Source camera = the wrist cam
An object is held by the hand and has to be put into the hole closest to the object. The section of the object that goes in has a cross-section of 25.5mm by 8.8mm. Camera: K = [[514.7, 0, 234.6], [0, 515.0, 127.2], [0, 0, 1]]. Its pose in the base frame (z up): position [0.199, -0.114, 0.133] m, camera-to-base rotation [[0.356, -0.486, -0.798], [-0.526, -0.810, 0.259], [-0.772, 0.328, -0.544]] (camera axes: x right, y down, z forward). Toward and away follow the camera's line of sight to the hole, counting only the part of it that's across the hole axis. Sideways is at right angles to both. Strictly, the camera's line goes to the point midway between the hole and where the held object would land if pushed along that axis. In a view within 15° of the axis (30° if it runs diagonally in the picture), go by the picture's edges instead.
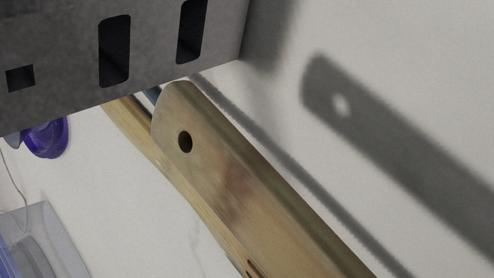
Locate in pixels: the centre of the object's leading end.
(163, 104)
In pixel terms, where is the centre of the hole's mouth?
(114, 52)
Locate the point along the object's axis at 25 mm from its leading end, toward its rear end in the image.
(206, 151)
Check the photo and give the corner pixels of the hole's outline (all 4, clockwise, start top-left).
(98, 20), (130, 12), (128, 80), (99, 90)
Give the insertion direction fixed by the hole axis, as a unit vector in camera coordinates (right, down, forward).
[-0.61, -0.60, 0.51]
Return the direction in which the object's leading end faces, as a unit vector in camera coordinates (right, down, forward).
[-0.61, -0.61, 0.51]
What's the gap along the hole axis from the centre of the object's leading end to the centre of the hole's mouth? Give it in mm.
23.1 mm
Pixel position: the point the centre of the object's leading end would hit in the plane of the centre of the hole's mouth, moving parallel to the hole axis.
(128, 67)
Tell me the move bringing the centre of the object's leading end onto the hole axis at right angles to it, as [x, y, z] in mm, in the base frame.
[7.6, 2.7, 5.6]
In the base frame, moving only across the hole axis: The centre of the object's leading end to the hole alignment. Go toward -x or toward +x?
+x
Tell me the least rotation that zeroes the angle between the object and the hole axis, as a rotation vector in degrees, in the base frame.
[1, 0, 0]
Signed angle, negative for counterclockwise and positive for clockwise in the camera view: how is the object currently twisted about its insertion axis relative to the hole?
13°
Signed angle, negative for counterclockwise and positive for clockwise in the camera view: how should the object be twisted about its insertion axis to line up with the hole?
-13°
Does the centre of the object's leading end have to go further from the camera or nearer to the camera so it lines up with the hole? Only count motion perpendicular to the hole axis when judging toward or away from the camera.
nearer
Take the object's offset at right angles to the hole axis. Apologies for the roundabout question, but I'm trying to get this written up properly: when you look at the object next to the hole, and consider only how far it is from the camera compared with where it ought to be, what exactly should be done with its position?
Move it closer to the camera
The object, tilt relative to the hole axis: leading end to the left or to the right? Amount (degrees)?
1° right
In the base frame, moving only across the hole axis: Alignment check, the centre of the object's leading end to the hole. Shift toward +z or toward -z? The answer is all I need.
+z
